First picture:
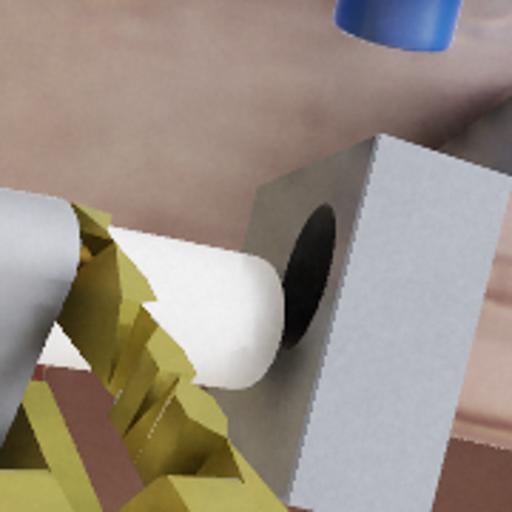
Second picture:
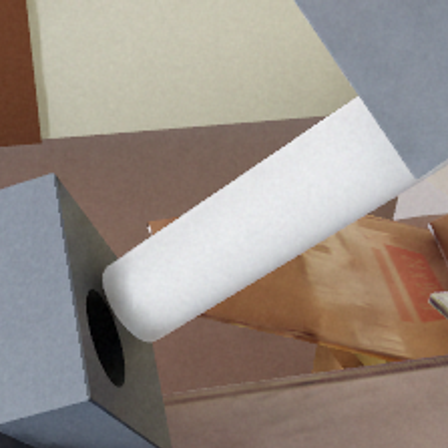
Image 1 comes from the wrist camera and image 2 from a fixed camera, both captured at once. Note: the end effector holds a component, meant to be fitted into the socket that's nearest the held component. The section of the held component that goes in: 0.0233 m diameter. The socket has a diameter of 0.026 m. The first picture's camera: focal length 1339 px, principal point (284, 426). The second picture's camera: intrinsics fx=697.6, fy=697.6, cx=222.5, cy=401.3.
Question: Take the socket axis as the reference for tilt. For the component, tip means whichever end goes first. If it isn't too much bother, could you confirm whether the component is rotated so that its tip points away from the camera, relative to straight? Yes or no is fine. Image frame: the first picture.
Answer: Yes
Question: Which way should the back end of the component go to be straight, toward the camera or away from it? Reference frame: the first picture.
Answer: Away from the camera, by 20°.
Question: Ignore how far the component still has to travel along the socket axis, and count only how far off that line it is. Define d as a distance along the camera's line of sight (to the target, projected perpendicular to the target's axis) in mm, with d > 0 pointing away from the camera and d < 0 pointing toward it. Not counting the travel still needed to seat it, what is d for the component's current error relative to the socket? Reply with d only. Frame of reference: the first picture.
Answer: 4
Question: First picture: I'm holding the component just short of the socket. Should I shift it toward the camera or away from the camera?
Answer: I should shift it toward the camera.
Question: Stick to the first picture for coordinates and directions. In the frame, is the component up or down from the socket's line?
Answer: It's down from the line in the frame.
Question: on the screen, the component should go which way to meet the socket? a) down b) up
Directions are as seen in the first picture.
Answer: b
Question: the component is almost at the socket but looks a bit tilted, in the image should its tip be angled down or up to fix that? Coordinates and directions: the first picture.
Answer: its tip should be angled down.
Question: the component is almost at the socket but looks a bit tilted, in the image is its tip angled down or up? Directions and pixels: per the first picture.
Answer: its tip is angled up.
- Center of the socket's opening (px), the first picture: (305, 276)
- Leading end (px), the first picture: (248, 323)
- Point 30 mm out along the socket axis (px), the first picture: (138, 227)
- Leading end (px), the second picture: (130, 304)
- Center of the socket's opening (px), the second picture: (106, 338)
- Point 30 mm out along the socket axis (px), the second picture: (217, 307)
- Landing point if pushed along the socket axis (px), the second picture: (107, 311)
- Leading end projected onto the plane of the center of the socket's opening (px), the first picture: (282, 333)
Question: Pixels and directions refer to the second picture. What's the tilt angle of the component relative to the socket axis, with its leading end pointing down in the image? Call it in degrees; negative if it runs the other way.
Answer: 14
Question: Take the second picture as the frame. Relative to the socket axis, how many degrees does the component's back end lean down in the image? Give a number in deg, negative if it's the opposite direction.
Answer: -14
